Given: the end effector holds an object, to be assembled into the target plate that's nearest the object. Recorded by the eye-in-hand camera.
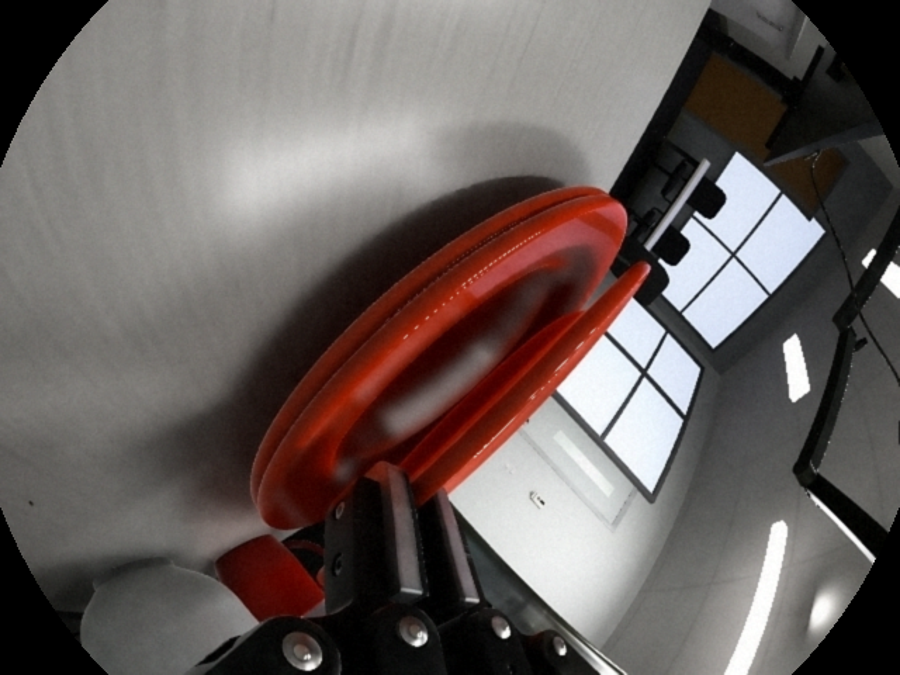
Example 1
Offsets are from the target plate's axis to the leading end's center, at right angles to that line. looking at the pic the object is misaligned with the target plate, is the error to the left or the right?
to the left
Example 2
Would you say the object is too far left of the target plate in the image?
Yes
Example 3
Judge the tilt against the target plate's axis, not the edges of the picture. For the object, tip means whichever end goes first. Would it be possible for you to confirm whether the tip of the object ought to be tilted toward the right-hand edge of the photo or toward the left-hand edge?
It ought to be tilted toward the right-hand edge.
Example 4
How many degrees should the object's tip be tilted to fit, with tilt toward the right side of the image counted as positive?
3°
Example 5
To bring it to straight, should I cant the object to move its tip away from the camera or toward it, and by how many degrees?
Tip toward the camera, 2°
